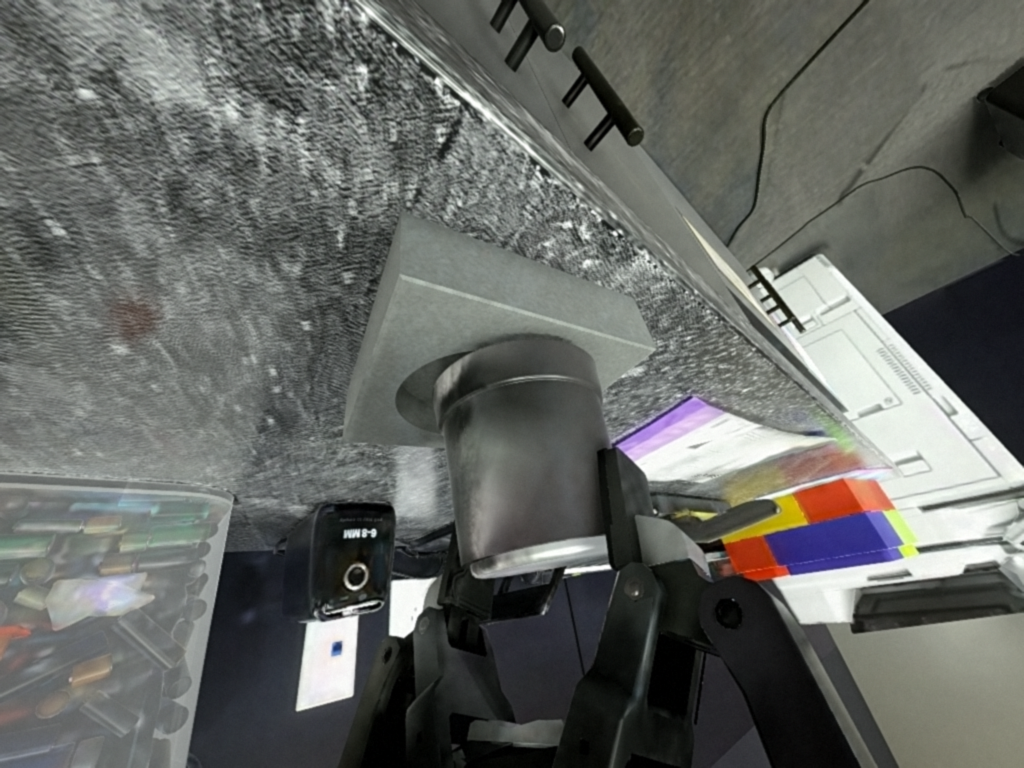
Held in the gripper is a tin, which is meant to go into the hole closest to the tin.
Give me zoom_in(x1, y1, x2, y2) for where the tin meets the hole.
zoom_in(280, 200, 720, 640)
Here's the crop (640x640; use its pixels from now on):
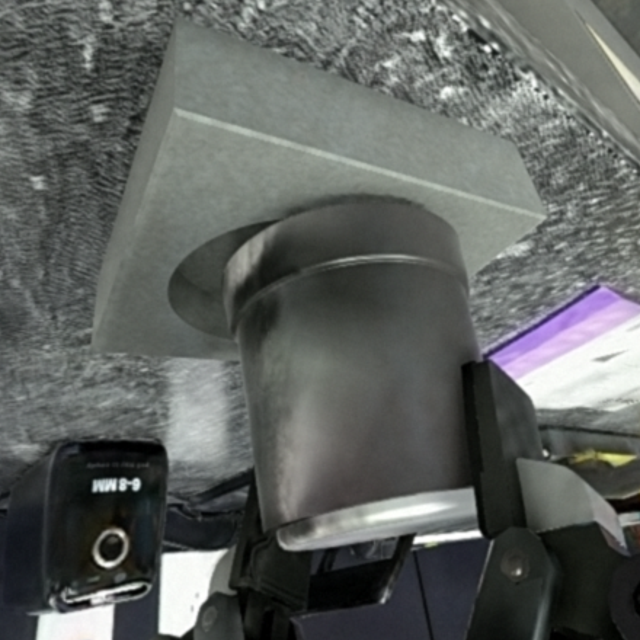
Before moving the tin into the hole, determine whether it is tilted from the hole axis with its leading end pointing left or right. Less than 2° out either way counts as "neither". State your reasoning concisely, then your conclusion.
Leading end at (342,276)
50 mm back along its center line: (372,438)
If it were straight, that would be at (371,437)
The difference has a component of 1.4 px right
At about 3.79 px/mm, that's 1.4 / 3.79 = 0.4 mm
Its back end leans asin(0.4 / 50) = 0° that way
Answer: neither
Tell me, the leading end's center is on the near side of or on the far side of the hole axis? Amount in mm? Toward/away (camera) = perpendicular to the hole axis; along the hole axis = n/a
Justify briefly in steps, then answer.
Leading end at (342,276), hole at (291,291)
Gap along the axis ≈ 3.3 mm
Pushed straight in, it lands at (340,267)
Its miss has a component of 16.9 px to the near side
Scale that way ≈ 1.57 px/mm
Offset = 16.9 / 1.57 = 10.8 mm
Answer: Near side, 10.8 mm
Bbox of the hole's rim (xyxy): [167, 217, 407, 342]
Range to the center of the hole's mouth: 17.3 cm
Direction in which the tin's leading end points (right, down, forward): [-0.15, -0.85, 0.51]
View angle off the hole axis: 60°
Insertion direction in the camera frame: [-0.15, -0.84, 0.53]
